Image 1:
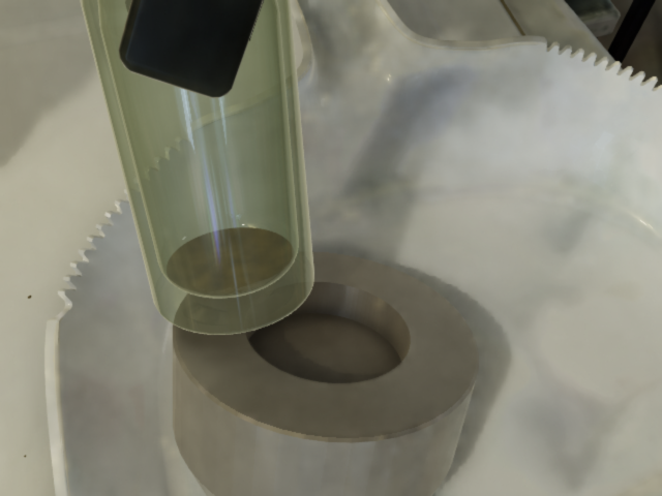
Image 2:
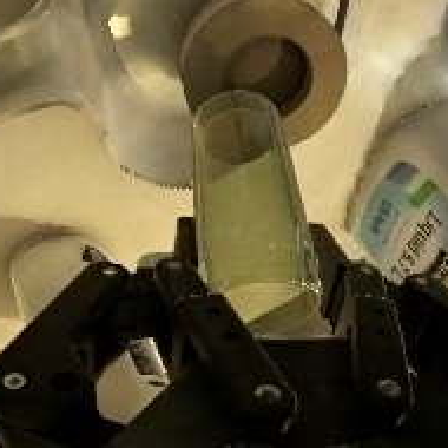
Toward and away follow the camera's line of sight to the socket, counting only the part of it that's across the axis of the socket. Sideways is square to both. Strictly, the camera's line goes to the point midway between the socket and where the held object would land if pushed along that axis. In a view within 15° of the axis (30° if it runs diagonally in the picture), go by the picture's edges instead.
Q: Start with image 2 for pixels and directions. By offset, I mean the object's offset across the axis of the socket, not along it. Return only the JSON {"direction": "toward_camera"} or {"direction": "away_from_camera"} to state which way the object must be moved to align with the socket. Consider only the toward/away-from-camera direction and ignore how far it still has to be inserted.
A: {"direction": "toward_camera"}

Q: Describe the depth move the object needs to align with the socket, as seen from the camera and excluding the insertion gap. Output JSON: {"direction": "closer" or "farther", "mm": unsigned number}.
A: {"direction": "closer", "mm": 15.5}

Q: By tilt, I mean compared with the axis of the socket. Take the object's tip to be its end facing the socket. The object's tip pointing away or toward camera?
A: toward

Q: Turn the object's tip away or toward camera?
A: away

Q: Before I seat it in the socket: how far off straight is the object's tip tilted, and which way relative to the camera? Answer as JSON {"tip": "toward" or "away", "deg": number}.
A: {"tip": "toward", "deg": 9.0}

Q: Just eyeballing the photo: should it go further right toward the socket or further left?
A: It should go further right.

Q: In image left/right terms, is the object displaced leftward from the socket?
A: Yes

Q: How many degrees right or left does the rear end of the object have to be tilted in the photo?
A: 4.8° right.

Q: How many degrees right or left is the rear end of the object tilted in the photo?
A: 4.8° left.
